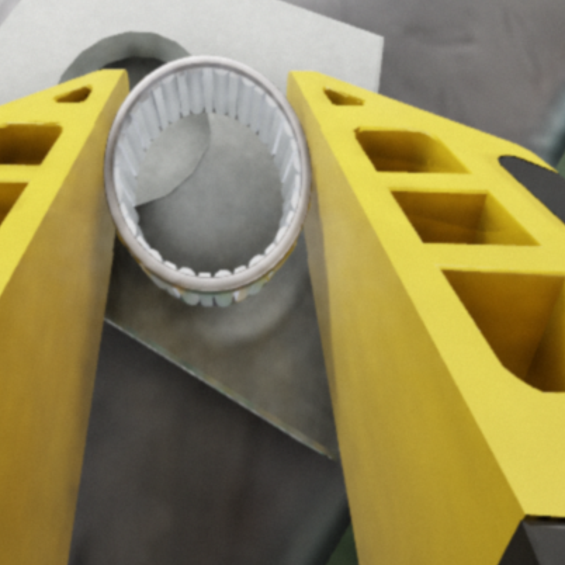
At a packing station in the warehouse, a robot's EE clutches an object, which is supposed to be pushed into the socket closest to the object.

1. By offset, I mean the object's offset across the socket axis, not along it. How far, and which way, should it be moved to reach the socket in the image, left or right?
15 mm left

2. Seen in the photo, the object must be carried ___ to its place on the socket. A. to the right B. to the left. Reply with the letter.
B

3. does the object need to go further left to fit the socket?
yes

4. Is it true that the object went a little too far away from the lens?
No

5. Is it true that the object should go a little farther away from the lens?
Yes

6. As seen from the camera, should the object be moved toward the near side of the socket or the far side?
far

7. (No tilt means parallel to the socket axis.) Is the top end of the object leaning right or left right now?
Left
